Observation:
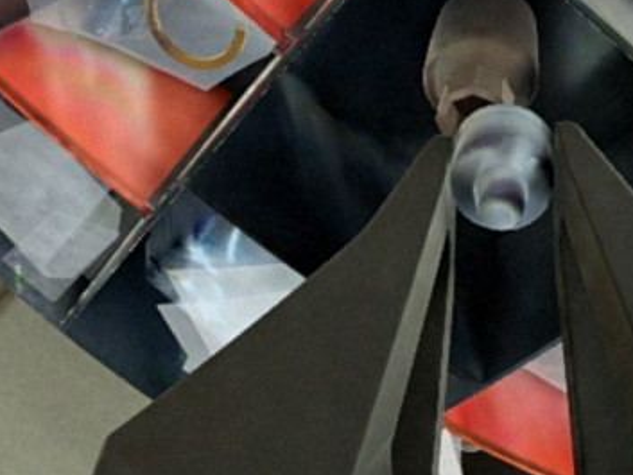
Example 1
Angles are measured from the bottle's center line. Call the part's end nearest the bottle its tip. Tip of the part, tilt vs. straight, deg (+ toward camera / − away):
-11°
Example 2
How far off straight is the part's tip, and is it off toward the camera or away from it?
11°, away from the camera
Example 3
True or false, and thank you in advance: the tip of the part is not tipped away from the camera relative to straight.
False
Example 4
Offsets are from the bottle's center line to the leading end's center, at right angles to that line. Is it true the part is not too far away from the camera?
No
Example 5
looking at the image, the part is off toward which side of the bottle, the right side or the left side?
the right side
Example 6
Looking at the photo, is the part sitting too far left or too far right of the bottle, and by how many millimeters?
Too far right, 5.9 mm
